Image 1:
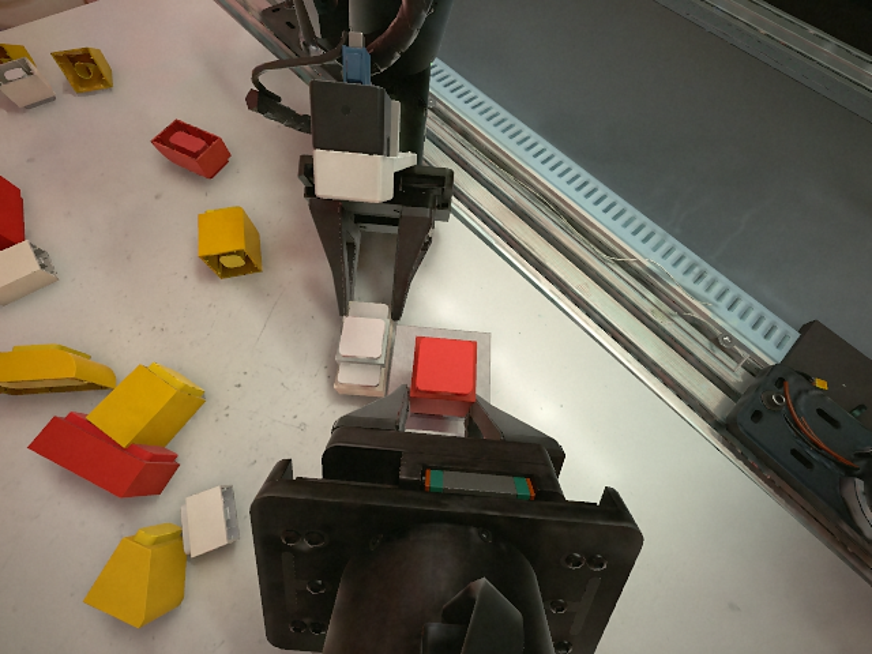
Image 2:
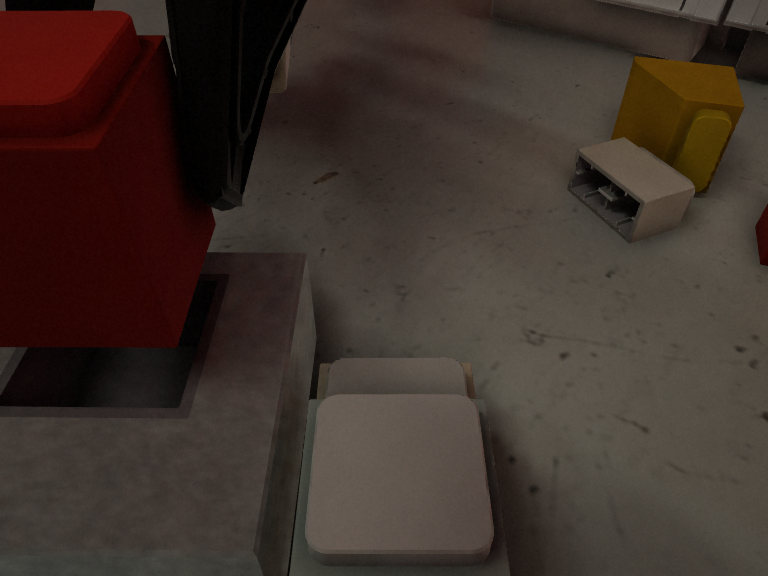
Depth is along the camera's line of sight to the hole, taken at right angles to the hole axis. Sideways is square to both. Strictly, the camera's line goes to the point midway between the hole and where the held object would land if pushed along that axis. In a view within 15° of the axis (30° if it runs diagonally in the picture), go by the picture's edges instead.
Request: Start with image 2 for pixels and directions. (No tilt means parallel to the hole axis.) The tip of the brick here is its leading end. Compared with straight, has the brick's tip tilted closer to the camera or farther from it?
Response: Farther from the camera.
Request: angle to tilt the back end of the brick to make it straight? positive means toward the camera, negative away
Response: -2°
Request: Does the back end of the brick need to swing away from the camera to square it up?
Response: Yes
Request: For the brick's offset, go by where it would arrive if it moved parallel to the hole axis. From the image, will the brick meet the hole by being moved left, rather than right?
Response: Yes
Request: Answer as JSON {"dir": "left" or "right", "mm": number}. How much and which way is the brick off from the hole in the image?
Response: {"dir": "right", "mm": 3}
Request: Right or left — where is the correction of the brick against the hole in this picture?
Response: Left
